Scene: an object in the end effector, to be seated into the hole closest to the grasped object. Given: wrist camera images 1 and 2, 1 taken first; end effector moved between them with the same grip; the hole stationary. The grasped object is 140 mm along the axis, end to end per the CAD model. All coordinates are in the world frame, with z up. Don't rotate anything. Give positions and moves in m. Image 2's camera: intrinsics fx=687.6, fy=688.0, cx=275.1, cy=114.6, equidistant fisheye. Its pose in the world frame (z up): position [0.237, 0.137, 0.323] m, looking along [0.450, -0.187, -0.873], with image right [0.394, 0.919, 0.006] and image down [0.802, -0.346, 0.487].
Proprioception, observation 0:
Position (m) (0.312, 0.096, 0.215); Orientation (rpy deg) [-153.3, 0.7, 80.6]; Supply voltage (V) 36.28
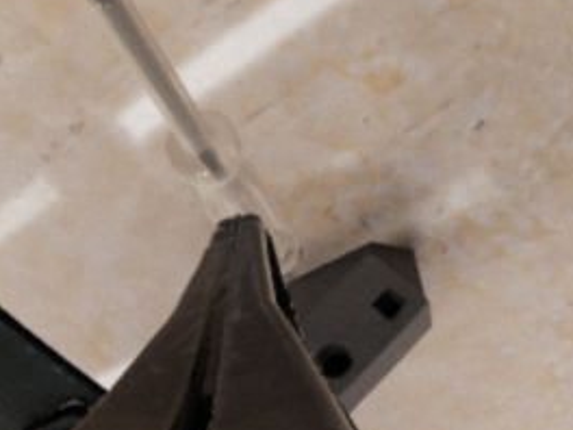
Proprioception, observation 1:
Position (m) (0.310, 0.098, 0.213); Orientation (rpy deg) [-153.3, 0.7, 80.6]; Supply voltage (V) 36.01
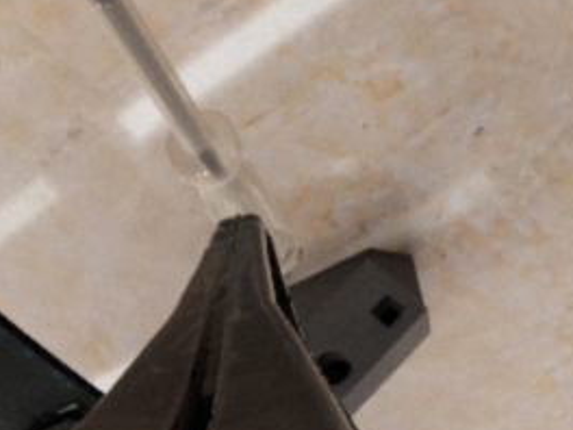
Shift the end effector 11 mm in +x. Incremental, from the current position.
(0.011, 0.000, 0.000)
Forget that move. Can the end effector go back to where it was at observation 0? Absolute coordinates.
(0.312, 0.096, 0.215)
